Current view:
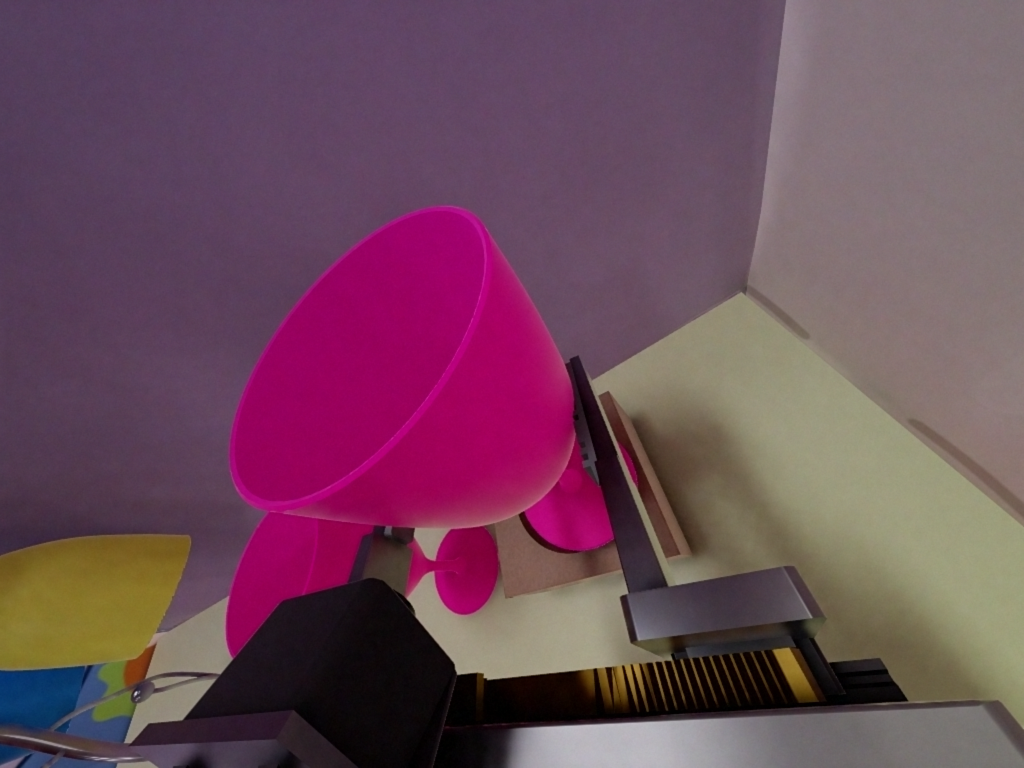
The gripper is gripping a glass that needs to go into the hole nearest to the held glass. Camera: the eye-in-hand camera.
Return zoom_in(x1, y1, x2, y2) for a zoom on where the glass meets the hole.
zoom_in(230, 100, 810, 680)
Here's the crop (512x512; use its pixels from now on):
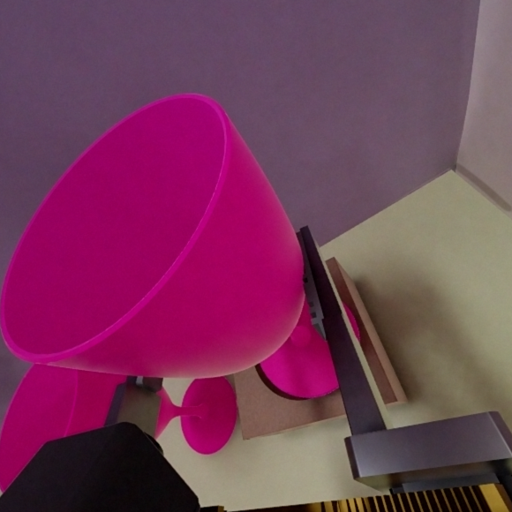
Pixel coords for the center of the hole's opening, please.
(294, 344)
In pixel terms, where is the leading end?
(304, 338)
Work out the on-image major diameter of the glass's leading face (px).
109
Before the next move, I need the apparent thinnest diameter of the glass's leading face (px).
102
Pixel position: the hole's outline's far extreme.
(255, 327)
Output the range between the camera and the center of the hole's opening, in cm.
23.1 cm
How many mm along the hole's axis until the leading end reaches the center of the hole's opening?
11.8 mm
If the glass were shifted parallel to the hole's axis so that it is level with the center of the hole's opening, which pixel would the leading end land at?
(310, 341)
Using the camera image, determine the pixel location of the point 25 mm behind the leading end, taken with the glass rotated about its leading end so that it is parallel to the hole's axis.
(289, 331)
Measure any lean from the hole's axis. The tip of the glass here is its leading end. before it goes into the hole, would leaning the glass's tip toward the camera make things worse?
no
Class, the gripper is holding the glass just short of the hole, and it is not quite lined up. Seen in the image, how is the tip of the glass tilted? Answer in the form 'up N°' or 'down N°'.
down 3.3°
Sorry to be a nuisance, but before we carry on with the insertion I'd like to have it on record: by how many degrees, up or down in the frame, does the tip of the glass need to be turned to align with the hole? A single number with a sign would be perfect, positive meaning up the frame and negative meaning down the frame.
+3.3°
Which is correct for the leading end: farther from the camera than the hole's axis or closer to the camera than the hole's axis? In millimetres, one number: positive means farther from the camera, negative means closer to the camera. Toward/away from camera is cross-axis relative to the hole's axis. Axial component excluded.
-11.1
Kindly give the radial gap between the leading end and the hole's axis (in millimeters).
12.9
